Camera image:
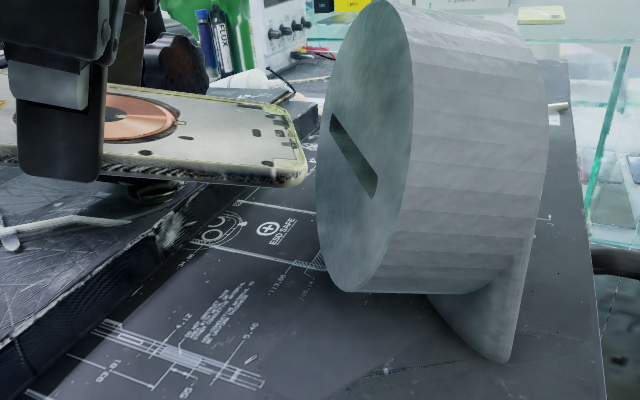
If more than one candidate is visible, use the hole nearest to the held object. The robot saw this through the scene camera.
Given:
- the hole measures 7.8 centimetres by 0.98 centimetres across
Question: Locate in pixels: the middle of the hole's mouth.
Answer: (349, 149)

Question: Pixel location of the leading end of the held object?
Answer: (297, 141)

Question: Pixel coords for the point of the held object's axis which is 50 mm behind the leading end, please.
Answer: (172, 128)

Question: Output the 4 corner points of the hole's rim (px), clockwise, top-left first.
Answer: (332, 111), (379, 177), (372, 202), (328, 130)

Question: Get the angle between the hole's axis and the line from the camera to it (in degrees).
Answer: 72.6°

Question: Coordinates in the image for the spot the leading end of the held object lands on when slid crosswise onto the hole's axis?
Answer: (298, 144)

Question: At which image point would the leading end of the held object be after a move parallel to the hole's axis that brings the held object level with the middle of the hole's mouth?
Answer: (348, 147)

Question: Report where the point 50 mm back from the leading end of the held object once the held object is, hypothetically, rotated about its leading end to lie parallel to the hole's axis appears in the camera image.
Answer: (172, 128)

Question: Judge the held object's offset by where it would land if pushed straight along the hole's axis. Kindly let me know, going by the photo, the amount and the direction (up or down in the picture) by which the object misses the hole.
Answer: Up, 1.1 mm

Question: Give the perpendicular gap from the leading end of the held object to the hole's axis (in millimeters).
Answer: 1.8 mm
